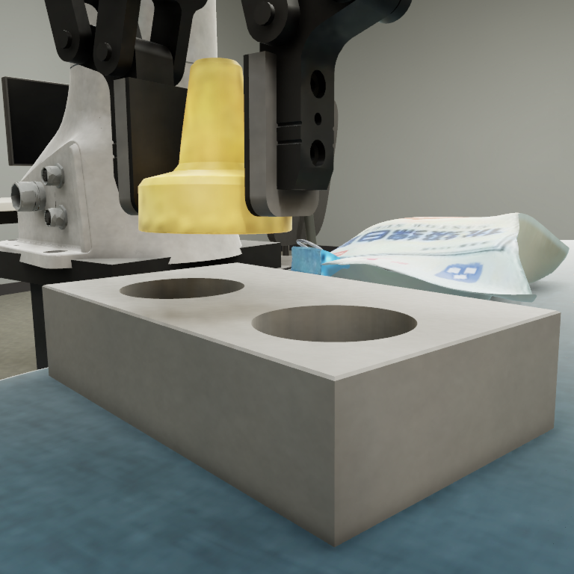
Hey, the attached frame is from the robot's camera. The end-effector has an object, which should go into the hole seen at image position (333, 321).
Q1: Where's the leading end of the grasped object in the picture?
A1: (216, 232)

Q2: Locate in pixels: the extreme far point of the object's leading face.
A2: (222, 227)

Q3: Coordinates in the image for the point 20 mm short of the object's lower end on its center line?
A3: (213, 158)

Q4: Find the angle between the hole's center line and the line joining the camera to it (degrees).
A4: 77

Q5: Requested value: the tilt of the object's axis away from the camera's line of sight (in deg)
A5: 86

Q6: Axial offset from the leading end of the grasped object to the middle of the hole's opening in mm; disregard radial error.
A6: 22.7 mm

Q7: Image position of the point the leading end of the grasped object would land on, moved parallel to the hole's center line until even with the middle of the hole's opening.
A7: (218, 312)

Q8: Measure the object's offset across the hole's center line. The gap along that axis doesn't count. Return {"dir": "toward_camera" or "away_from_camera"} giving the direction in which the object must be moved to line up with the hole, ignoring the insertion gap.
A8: {"dir": "toward_camera"}

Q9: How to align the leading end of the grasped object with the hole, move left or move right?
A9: Right

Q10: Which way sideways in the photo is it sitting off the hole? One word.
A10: left

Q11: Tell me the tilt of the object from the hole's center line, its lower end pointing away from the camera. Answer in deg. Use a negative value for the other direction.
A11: -1

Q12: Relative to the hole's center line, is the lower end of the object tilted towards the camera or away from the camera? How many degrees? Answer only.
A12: 1° towards

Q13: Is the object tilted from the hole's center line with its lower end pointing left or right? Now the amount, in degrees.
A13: 0°

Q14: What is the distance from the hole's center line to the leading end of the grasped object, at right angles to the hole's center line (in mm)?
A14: 33.9
